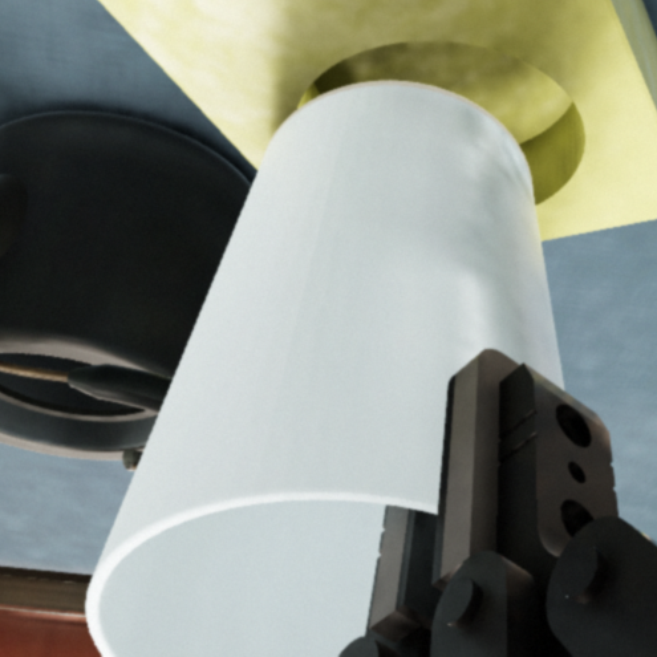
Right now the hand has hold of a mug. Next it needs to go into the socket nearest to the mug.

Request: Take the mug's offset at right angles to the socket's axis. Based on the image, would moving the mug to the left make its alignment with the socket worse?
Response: Yes

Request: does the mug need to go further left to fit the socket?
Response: no

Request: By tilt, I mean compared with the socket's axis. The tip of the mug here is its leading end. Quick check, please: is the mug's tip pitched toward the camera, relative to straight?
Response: No

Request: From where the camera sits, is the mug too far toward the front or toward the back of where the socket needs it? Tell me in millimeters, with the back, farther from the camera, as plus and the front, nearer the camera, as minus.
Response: +8 mm
